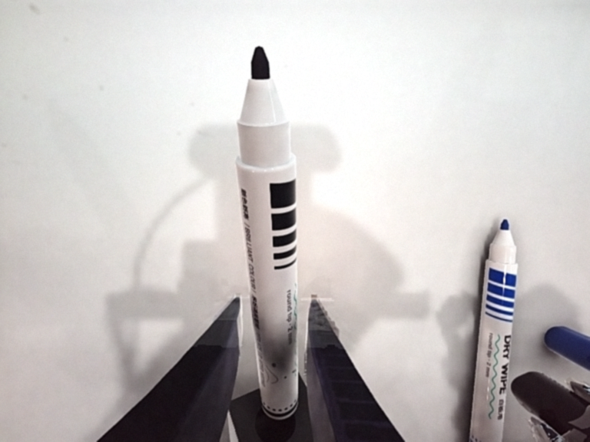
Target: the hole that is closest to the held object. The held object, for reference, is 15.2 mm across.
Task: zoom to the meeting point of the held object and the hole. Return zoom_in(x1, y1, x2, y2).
zoom_in(180, 252, 370, 442)
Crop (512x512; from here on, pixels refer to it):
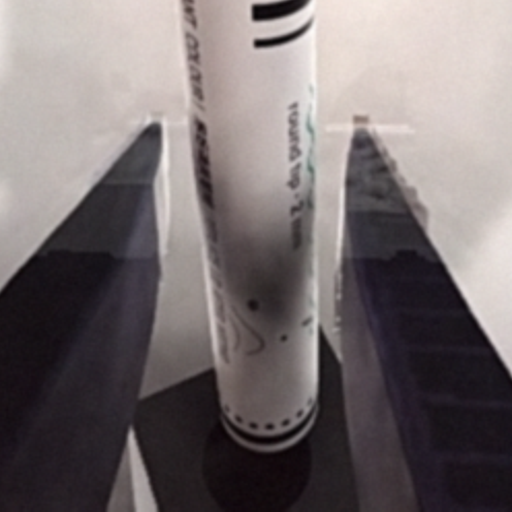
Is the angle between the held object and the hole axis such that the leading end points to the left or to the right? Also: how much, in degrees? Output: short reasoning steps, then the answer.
Leading end at (270, 417)
50 mm back along its center line: (257, 207)
If it were straight, that would be at (280, 199)
The difference has a component of 22.5 px to the left
At about 7.78 px/mm, that's 22.5 / 7.78 = 2.9 mm
Its back end leans asin(2.9 / 50) = 3° that way, so its leading end points to the right
Answer: 3° right
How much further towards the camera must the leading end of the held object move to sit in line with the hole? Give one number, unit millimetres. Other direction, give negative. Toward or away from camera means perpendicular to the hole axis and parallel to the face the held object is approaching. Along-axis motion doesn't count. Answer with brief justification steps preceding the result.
Leading end at (270, 417), hole at (257, 458)
Gap along the axis ≈ 1.2 mm
Pushed straight in, it lands at (269, 421)
Its miss has a component of 37.8 px further from the camera
Scale that way ≈ 6.62 px/mm
Offset = 37.8 / 6.62 = 5.7 mm
Answer: 5.7
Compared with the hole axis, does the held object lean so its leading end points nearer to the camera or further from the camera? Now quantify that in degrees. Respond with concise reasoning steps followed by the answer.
If it were straight, the held object would be seen about 29° from end-on
It's seen about 28° from end-on
Its back end leans 29 - 28 = 1° nearer to the camera, so its leading end points further from the camera
Answer: 1° further
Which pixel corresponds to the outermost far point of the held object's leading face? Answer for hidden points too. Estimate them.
(271, 378)
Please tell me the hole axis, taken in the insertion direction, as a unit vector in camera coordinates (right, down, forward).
[-0.05, 0.86, 0.51]
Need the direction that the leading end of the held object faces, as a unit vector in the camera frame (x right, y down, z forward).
[0.01, 0.85, 0.53]
